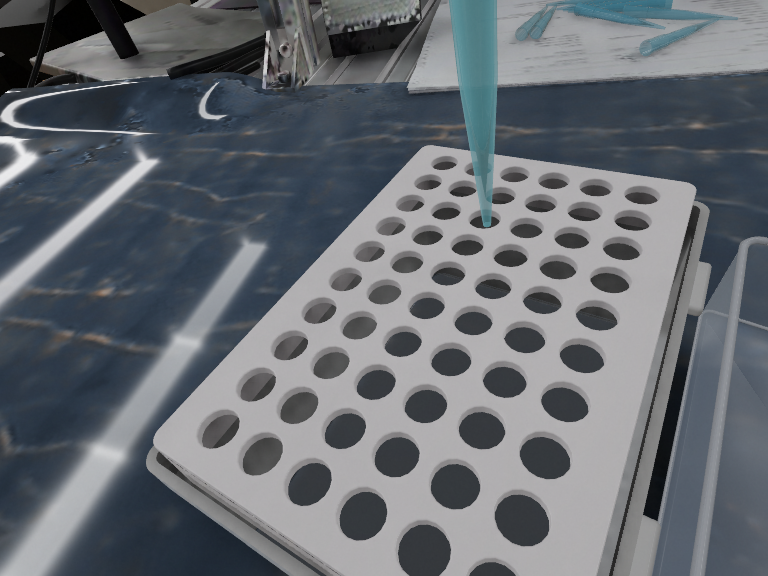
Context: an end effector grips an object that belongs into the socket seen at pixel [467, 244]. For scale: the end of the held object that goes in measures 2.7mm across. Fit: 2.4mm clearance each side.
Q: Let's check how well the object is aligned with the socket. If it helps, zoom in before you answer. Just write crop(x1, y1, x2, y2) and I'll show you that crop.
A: crop(250, 30, 580, 360)
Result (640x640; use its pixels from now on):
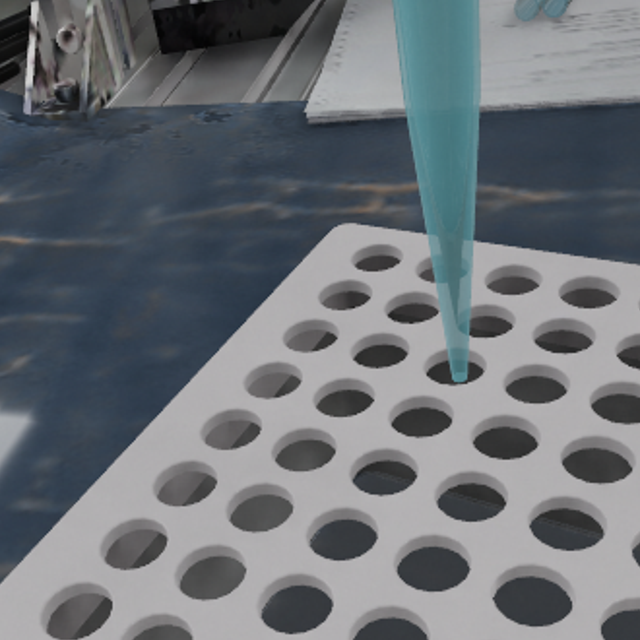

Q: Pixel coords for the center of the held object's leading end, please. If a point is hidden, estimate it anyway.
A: x=459, y=377

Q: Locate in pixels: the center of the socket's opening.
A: x=421, y=415

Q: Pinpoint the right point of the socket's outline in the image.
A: x=454, y=414

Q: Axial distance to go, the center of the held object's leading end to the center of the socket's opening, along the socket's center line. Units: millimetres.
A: 12 mm

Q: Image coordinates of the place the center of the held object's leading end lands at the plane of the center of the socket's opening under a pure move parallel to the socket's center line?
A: x=460, y=457

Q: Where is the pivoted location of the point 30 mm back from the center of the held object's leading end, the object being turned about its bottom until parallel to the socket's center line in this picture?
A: x=459, y=91

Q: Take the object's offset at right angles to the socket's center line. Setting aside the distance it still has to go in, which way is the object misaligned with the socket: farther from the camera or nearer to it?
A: Nearer

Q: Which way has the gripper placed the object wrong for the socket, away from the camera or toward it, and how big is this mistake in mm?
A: Toward the camera, 8 mm.

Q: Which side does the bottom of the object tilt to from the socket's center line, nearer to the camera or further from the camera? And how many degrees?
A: Further, 4 deg

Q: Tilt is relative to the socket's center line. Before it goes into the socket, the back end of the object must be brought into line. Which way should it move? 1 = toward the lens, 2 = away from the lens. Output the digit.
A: 2

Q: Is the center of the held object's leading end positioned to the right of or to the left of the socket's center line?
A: Right

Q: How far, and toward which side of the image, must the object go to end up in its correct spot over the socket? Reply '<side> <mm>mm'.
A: left 4mm

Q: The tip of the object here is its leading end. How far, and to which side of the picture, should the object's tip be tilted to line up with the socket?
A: 3° to the left
